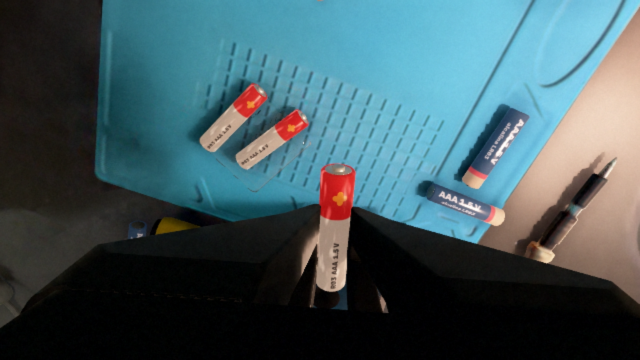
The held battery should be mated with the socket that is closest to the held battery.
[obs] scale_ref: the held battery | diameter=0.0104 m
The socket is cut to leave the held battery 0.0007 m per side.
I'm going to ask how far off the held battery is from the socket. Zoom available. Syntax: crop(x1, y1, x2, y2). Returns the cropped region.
crop(220, 150, 430, 360)
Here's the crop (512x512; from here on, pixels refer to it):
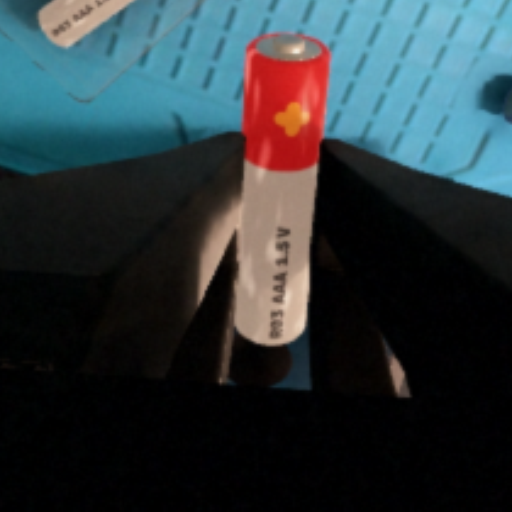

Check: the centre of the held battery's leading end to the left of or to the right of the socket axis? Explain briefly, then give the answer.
Leading end at x=269, y=321, socket at x=255, y=358
Gap along the axis ≈ 11.8 mm
Pushed straight in, it lands at x=265, y=382
Its miss has a component of 11.4 px to the right
Scale that way ≈ 6.54 px/mm
Offset = 11.4 / 6.54 = 1.7 mm
=> Right

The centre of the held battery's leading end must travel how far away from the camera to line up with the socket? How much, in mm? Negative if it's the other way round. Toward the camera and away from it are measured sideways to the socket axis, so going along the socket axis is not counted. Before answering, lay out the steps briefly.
Leading end at x=269, y=321, socket at x=255, y=358
Gap along the axis ≈ 11.8 mm
Pushed straight in, it lands at x=265, y=382
Its miss has a component of 23.2 px nearer to the camera
Scale that way ≈ 4.95 px/mm
Offset = 23.2 / 4.95 = 4.7 mm
=> 4.7

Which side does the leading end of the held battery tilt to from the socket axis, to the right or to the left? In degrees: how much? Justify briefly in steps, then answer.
Leading end at x=269, y=321
30 mm back along its center line: x=281, y=140
If it were straight, that would be at x=281, y=140
The difference has a component of 0.4 px to the right
At about 7.8 px/mm, that's 0.4 / 7.8 = 0.1 mm
Its tail end leans asin(0.1 / 30) = 0° that way
=> 0 deg

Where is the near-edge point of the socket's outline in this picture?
x=253, y=388

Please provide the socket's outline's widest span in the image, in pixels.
75 px

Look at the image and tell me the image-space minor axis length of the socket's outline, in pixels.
56 px

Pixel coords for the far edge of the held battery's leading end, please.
x=270, y=297

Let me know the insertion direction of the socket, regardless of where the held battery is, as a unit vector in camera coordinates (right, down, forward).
[-0.04, 0.91, 0.41]

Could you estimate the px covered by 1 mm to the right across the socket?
6.4
